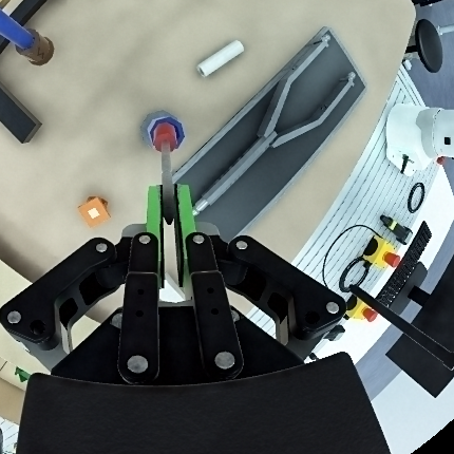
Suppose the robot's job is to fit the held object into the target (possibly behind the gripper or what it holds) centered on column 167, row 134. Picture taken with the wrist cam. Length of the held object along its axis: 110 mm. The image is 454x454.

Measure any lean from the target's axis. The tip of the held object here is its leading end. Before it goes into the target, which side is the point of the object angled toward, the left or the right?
It's angled toward the right.
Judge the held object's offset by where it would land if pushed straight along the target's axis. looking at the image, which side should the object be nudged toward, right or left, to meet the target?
right
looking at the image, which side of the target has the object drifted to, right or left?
left
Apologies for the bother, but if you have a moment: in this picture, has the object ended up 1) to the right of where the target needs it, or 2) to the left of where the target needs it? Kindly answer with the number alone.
2
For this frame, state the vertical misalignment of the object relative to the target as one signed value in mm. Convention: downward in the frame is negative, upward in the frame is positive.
+2.5 mm
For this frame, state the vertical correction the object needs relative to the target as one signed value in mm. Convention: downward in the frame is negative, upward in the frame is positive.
-2.5 mm
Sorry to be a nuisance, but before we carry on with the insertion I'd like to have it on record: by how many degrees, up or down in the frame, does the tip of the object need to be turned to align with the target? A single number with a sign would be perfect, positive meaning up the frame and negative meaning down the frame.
-23.4°
